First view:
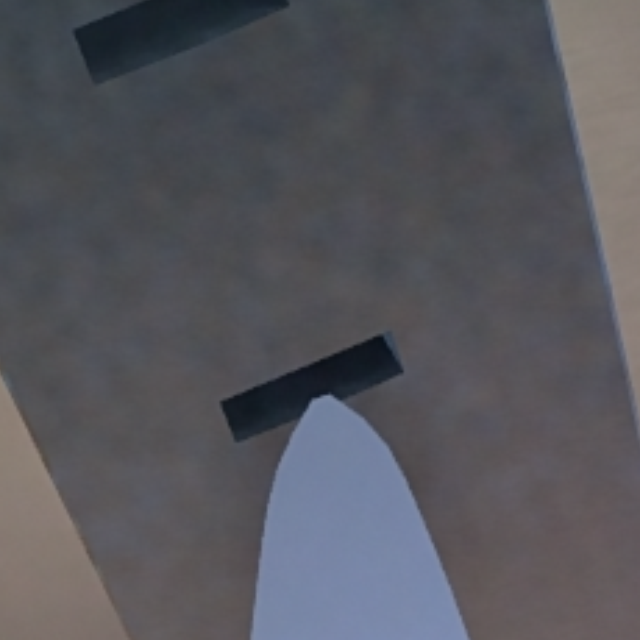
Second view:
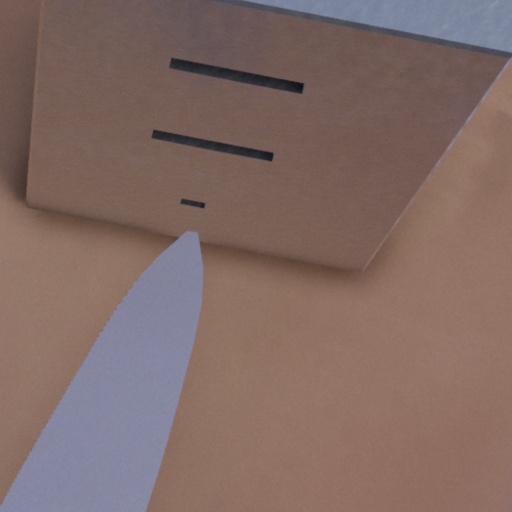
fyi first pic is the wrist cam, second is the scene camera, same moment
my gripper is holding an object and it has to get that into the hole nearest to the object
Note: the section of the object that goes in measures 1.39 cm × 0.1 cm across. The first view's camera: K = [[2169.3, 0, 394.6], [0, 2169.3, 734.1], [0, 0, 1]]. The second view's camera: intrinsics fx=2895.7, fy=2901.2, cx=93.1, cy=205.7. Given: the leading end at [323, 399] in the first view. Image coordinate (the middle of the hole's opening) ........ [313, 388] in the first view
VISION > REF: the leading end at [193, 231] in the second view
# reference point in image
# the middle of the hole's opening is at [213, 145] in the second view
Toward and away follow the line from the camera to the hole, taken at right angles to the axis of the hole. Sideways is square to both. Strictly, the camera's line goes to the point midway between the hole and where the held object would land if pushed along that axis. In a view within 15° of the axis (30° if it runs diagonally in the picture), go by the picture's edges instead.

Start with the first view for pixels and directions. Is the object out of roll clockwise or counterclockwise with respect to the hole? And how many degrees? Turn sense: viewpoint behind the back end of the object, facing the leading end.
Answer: Clockwise, 9 degrees
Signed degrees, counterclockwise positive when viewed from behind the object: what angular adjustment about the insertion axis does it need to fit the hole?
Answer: +9
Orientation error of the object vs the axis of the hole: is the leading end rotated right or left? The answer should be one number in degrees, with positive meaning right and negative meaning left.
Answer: 12
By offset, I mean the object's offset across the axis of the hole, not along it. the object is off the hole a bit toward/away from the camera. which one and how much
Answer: toward, 10 mm
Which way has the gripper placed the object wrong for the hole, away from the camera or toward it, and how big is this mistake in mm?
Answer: Toward the camera, 10 mm.
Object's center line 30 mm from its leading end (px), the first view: [352, 607]
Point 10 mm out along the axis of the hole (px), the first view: [342, 443]
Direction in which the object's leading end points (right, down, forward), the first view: [-0.10, -0.68, 0.72]
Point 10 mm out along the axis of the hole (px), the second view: [201, 209]
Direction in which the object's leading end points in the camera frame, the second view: [0.39, -0.89, 0.25]
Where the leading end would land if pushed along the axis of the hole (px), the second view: [212, 129]
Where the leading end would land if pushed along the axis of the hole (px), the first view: [277, 312]
